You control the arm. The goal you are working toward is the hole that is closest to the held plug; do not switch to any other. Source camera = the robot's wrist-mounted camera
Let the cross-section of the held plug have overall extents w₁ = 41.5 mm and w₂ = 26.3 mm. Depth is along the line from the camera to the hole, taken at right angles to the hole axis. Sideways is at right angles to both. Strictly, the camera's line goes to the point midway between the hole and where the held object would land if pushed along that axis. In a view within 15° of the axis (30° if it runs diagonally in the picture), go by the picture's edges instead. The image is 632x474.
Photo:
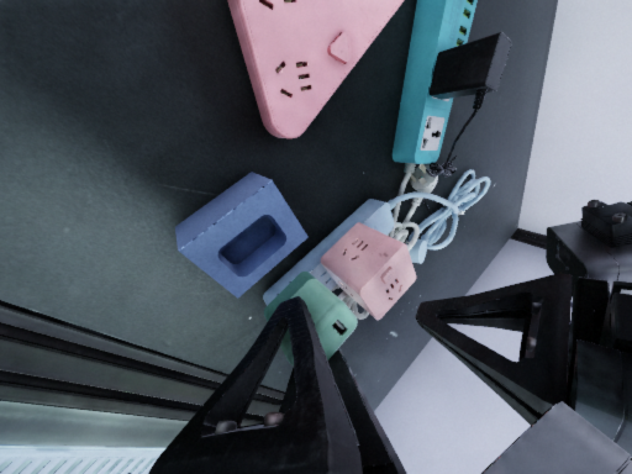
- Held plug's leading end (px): (285, 289)
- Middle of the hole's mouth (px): (254, 246)
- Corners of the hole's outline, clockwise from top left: (213, 254), (268, 210), (289, 240), (242, 280)
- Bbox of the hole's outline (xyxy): [213, 210, 289, 280]
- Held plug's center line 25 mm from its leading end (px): (299, 306)
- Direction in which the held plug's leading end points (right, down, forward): [-0.50, -0.26, 0.83]
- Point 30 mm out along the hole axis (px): (270, 265)
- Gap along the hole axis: 14.3 mm
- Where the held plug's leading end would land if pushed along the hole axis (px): (277, 279)
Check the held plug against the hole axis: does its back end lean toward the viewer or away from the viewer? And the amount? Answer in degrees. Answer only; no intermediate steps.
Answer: Toward, 7°
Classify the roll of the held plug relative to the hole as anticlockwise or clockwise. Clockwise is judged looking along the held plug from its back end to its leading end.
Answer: Anticlockwise
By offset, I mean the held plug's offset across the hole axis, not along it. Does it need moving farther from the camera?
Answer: No.
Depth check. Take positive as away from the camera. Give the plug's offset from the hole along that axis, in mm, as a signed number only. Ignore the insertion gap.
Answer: +37.5
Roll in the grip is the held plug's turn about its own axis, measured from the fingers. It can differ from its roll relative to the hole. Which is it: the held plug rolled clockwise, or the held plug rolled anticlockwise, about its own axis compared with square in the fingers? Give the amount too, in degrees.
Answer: Anticlockwise, 1°
